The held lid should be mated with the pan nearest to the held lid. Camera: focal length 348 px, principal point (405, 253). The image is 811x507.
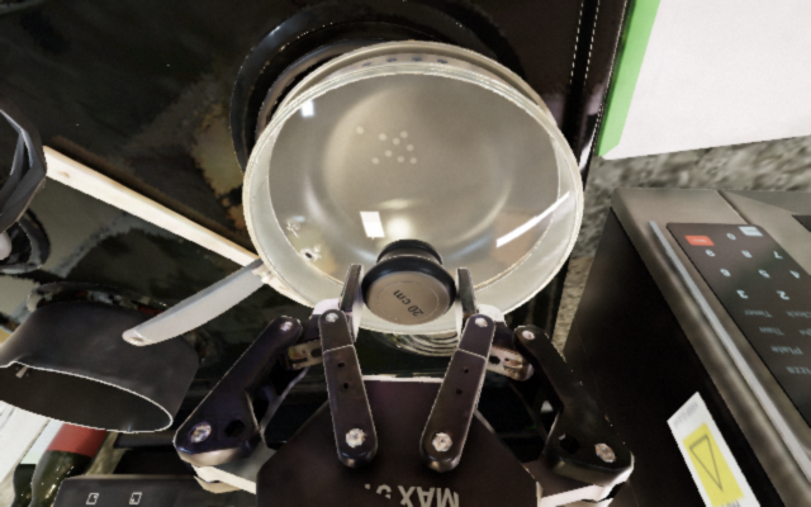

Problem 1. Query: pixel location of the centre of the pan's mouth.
(411, 208)

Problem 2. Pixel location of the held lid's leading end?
(411, 212)

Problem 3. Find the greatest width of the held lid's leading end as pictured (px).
293

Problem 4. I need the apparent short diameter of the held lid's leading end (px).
247

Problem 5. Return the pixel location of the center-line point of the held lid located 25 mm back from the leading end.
(410, 235)

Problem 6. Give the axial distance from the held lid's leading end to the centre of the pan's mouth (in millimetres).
8.6

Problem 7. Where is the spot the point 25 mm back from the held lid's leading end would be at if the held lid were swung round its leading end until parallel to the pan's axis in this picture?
(410, 236)

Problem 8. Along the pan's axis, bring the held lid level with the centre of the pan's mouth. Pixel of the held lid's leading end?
(411, 204)

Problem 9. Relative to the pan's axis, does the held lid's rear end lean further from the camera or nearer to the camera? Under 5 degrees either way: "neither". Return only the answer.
neither

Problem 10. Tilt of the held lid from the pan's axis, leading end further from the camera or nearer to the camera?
further

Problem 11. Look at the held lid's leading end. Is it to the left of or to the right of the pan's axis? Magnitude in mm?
0.1 mm right

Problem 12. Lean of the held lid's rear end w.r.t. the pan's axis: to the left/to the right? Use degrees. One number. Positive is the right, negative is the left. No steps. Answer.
0

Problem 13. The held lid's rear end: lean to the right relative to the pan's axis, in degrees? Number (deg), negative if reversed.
0

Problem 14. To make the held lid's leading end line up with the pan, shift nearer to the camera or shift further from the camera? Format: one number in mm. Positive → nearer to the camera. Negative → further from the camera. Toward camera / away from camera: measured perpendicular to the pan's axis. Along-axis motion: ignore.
-3.5
